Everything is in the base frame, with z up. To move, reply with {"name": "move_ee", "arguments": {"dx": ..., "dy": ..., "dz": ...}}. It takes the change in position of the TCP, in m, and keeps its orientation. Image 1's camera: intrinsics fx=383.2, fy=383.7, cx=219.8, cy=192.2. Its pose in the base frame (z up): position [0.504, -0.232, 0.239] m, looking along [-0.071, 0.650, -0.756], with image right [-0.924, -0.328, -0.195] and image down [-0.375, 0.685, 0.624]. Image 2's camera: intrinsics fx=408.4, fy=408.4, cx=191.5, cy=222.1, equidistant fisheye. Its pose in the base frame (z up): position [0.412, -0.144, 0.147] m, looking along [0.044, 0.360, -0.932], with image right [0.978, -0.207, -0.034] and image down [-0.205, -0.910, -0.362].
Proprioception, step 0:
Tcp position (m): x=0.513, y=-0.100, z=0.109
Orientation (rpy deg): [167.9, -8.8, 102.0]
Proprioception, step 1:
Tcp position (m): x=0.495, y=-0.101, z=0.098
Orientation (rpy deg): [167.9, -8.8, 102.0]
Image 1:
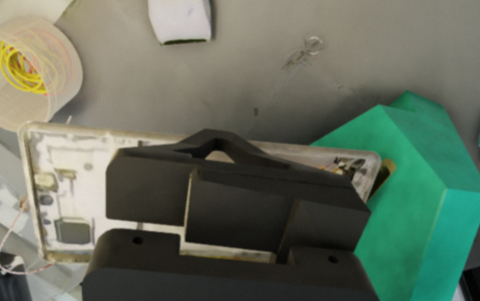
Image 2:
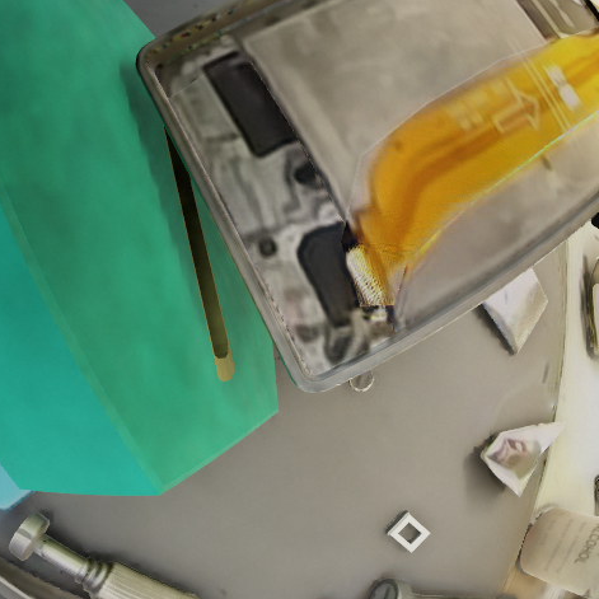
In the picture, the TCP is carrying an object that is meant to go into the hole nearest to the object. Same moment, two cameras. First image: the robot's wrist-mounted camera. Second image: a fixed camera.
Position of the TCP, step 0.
x=0.513, y=-0.100, z=0.109
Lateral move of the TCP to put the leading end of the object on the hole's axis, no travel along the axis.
{"name": "move_ee", "arguments": {"dx": 0.005, "dy": 0.013, "dz": -0.012}}
